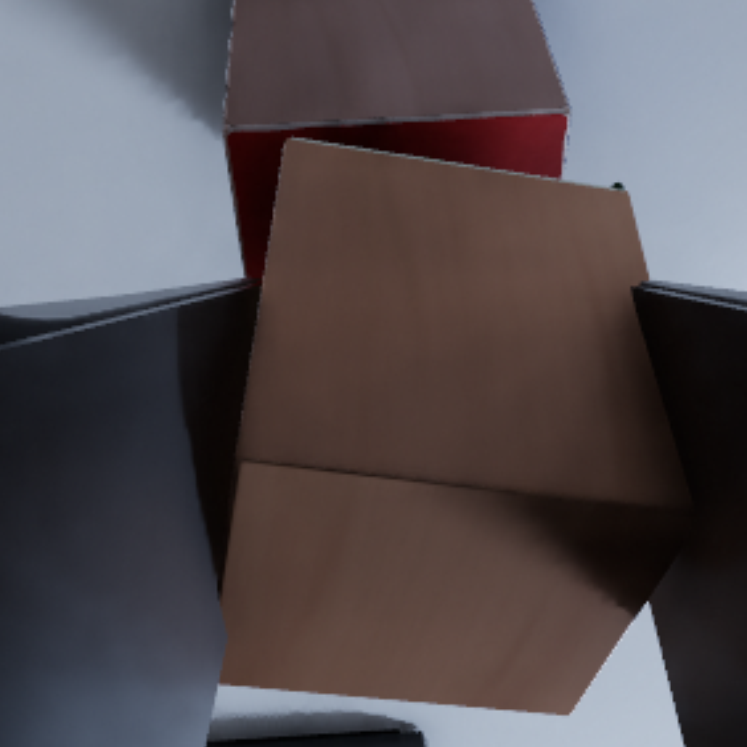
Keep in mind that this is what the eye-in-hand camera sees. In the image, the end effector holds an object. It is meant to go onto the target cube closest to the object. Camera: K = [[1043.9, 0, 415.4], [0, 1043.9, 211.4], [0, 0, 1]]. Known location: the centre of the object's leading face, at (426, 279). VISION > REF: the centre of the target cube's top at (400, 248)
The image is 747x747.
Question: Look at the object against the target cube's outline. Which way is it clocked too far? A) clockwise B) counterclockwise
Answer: A
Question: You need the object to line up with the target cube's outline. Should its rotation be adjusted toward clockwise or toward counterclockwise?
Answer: It should be adjusted toward counterclockwise.
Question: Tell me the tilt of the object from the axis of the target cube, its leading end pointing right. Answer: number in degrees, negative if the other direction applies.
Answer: +5
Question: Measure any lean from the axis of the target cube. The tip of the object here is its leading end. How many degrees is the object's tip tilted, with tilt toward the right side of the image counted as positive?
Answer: 5°
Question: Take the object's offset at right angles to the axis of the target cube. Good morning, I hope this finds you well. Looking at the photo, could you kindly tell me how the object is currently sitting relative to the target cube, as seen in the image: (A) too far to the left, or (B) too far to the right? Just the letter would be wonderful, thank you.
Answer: B
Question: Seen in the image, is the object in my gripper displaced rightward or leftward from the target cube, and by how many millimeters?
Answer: Rightward, 2.7 mm
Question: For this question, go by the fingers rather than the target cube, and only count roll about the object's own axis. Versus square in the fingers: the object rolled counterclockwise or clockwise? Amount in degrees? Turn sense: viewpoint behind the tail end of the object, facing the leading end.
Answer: clockwise, 11 degrees
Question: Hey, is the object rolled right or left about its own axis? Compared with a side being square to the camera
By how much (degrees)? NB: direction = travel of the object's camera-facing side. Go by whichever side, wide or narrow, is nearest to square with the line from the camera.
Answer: right, 12 degrees
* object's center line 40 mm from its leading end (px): (430, 583)
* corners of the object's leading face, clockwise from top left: (286, 126), (631, 180), (536, 401), (251, 364)
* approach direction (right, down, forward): [-0.09, -0.65, 0.75]
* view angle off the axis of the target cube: 43 degrees
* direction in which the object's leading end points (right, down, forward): [0.00, -0.65, 0.76]
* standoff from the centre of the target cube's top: 6.3 mm
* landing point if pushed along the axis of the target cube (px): (421, 244)
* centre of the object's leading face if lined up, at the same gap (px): (404, 283)
